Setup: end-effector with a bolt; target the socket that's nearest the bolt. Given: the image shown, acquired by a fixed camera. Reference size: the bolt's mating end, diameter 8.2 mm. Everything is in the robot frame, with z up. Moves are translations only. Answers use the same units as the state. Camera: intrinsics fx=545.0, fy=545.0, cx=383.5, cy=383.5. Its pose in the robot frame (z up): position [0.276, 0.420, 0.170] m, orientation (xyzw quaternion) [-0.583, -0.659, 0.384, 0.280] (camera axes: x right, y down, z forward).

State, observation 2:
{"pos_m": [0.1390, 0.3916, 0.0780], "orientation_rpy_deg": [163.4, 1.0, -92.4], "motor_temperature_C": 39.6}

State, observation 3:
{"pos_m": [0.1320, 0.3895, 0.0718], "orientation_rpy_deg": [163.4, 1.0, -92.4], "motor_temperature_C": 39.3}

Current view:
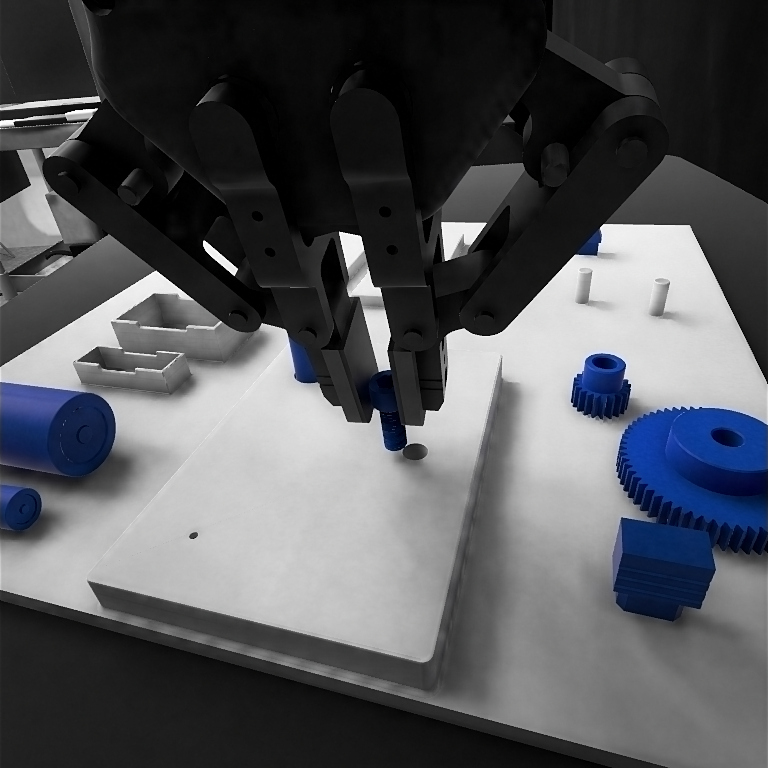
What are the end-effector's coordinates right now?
[0.1320, 0.3895, 0.0718]
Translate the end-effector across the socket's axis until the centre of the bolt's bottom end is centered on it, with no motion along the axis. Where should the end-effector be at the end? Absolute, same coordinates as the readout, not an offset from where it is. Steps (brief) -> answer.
Now at [0.1320, 0.3895, 0.0718]
Move by [-0.0012, 0.0067, 0.0000]
x: 0.1320 - 0.0012 = 0.1308
y: 0.3895 + 0.0067 = 0.3962
z: 0.0718 + 0.0000 = 0.0718
So: [0.1308, 0.3962, 0.0718]
